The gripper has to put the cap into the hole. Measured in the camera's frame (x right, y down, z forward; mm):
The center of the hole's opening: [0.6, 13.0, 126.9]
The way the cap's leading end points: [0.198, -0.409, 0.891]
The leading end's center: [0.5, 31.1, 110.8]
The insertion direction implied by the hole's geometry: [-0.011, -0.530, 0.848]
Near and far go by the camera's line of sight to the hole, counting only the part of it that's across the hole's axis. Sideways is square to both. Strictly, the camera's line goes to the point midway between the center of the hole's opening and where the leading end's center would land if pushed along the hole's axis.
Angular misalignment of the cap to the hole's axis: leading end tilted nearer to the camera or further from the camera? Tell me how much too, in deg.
8° further

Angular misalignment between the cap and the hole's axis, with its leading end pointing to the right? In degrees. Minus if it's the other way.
+12

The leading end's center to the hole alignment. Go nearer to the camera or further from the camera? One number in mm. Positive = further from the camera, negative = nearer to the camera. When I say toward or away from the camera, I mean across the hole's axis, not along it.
-7

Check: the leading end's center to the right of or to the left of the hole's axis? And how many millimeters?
0 mm
